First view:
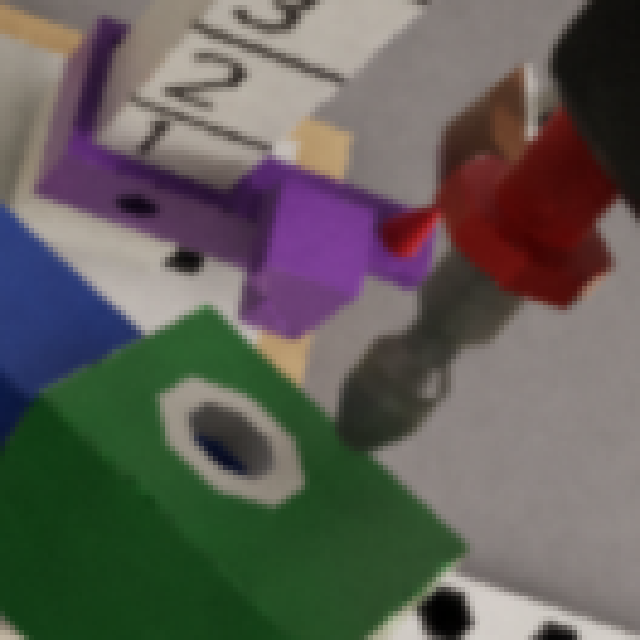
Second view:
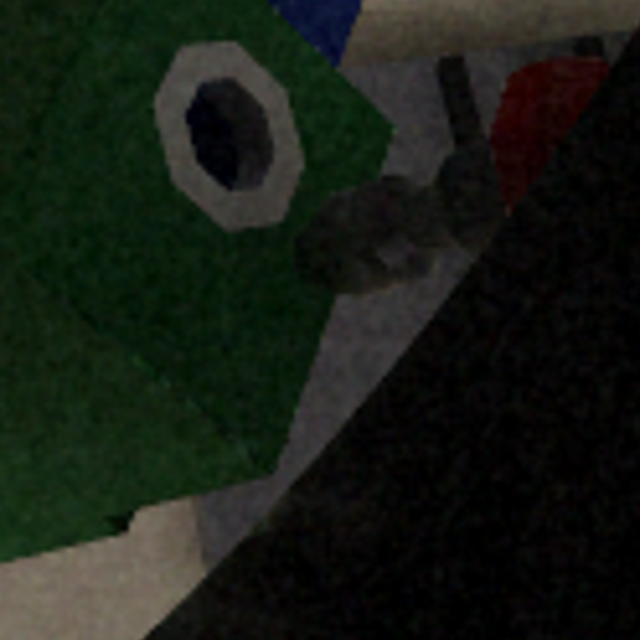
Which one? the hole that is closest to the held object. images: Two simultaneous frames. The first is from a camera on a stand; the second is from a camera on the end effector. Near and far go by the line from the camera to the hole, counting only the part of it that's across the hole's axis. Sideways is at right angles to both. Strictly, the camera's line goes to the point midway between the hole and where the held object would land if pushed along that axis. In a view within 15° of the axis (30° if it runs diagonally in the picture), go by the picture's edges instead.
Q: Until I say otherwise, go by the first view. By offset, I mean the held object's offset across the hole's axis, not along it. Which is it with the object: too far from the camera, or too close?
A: Too far from the camera, 5.3 mm.
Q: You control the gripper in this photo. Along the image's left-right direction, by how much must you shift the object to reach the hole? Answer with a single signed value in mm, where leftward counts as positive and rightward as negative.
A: +6.3 mm
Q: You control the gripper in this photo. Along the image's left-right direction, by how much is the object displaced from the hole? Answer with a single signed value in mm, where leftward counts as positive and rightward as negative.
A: -6.3 mm
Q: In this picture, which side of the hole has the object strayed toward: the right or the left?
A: It has strayed toward the right.
